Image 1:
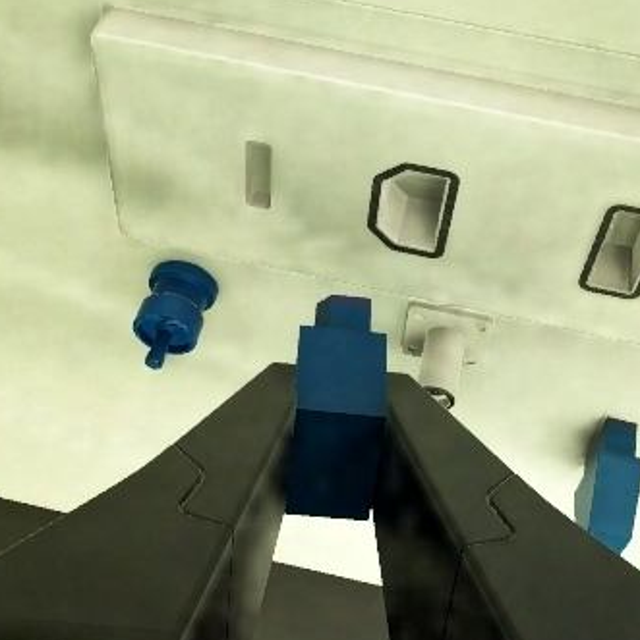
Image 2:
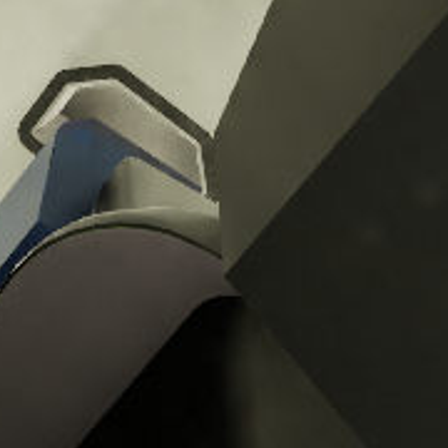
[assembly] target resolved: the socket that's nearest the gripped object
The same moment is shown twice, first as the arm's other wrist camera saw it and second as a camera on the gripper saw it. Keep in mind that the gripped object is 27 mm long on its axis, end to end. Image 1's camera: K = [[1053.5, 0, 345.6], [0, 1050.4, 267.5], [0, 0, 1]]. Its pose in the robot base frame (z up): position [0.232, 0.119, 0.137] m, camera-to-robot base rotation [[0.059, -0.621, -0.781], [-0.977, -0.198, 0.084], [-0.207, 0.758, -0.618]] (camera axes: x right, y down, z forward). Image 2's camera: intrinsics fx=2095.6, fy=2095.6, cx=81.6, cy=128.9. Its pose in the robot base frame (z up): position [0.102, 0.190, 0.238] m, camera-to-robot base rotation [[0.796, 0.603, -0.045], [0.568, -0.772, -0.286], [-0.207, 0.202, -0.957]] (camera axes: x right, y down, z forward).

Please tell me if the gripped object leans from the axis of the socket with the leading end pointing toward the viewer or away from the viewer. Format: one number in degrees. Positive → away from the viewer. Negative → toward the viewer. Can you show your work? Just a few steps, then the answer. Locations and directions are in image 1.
If it were straight, the gripped object would be seen about 56° from end-on
It's seen about 41° from end-on
Its rear end leans 56 - 41 = 15° toward the viewer, so its leading end points away from the viewer
Answer: 15

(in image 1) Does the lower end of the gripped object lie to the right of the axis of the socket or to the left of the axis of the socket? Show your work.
Leading end at (339, 337), socket at (411, 211)
Gap along the axis ≈ 30.6 mm
Pushed straight in, it lands at (376, 194)
Its miss has a component of 37.4 px to the left
Scale that way ≈ 5.82 px/mm
Offset = 37.4 / 5.82 = 6.4 mm
Answer: Left

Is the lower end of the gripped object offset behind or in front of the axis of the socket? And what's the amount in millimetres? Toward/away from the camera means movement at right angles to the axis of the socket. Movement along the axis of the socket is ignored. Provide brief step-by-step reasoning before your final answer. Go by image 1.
Image 1: leading end at (339, 337), socket at (411, 211)
Image 2: leading end at (125, 182), socket at (127, 150)
Let g be the gap along the axis, d the offset away from image 1's camera, and s the offset to the right in image 1
s ≈ -6.4 mm
In image 1 it looks 21.3 mm out along the axis: 0.74 g + 0.67 d + 0.02 s = 21.3
In image 2 it looks 1.9 mm across the axis (right is positive): -1.0 d + 0.01 s = 1.9
Solving: g = 30.7 mm, d = -2.0 mm
Answer: In front, 2.0 mm
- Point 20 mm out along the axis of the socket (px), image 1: (390, 300)
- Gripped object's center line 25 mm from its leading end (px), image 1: (333, 459)
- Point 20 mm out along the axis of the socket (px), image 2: (90, 191)
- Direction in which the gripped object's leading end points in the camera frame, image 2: [0.10, -0.46, 0.88]
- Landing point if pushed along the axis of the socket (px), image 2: (177, 119)

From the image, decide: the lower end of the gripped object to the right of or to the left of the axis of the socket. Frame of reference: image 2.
Right

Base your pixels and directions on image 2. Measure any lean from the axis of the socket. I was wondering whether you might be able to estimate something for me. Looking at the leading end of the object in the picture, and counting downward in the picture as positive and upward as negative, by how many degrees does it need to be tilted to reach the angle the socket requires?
+16°

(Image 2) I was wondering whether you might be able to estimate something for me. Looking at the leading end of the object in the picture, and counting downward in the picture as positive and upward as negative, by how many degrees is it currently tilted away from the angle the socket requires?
-16°
